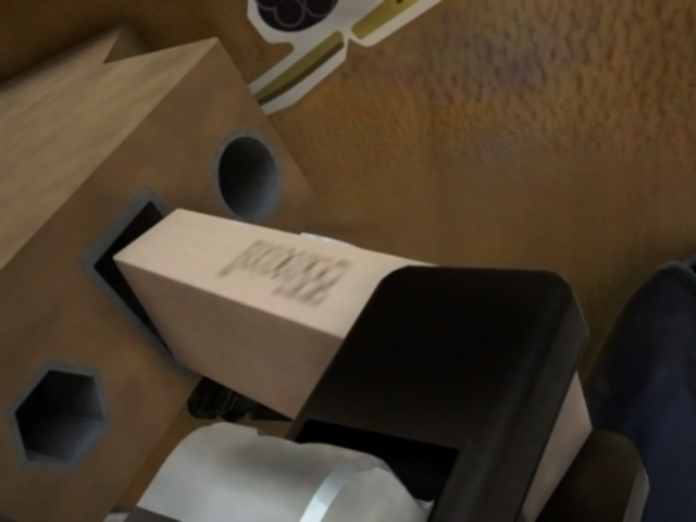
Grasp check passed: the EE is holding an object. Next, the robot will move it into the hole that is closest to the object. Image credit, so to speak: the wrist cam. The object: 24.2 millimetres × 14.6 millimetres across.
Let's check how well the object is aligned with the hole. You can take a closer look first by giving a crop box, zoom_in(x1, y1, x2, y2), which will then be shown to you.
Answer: zoom_in(40, 100, 460, 520)
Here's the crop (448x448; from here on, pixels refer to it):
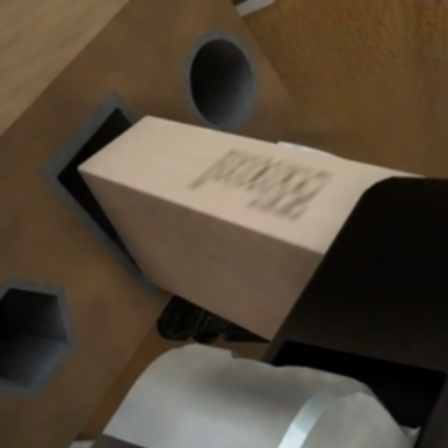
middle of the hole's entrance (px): (133, 196)
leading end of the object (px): (146, 199)
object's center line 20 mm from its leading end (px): (218, 224)
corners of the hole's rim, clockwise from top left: (117, 106), (200, 212), (149, 282), (55, 177)
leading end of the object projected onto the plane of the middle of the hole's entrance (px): (136, 198)
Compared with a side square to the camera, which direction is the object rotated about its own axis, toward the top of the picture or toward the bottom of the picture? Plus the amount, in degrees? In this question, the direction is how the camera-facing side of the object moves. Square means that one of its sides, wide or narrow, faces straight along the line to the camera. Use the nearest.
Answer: up, 35°
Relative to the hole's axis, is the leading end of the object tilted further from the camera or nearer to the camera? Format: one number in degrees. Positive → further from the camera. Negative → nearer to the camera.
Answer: +7
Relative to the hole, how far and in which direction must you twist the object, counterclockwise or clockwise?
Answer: Twist it 8° counterclockwise.
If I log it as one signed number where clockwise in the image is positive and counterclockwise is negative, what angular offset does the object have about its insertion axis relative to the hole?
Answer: 8°
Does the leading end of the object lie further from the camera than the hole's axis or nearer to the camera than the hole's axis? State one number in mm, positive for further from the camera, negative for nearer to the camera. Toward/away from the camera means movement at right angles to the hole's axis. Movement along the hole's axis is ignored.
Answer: +0.5
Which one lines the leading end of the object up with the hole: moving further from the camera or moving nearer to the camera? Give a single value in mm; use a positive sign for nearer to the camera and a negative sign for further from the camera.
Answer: +0.5
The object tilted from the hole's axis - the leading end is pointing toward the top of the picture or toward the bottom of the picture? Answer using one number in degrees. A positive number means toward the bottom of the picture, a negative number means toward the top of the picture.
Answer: -9
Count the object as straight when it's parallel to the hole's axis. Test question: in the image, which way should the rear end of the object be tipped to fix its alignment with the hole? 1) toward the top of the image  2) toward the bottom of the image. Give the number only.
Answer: 1
